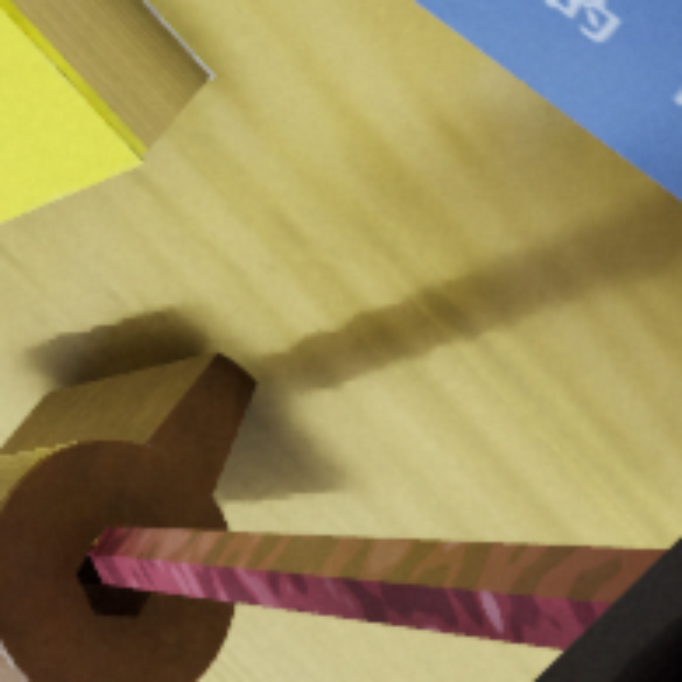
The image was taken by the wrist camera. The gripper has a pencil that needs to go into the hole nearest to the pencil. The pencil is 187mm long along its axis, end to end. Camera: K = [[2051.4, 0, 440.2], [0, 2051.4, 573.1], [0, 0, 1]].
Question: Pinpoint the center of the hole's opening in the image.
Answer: [117, 577]
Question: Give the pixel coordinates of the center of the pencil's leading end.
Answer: [121, 555]
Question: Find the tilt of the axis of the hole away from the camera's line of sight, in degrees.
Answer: 26
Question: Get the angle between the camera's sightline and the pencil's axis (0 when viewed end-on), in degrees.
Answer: 15
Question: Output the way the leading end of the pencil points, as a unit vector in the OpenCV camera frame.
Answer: [-0.40, -0.03, 0.92]
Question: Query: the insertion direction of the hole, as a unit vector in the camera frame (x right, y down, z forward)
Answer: [-0.57, 0.03, 0.82]
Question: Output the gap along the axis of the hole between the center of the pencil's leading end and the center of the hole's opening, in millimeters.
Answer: 3.1
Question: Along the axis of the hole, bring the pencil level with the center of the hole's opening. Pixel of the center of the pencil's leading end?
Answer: [109, 556]
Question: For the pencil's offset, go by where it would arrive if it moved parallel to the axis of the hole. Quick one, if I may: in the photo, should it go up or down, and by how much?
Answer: Down, 2.4 mm
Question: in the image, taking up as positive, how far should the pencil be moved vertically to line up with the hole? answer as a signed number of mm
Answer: -2.4 mm
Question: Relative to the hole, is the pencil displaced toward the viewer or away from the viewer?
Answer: Toward the viewer
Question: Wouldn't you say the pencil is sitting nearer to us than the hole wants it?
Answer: Yes
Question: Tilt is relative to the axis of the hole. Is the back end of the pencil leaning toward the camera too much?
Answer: Yes
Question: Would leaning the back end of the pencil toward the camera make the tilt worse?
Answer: Yes
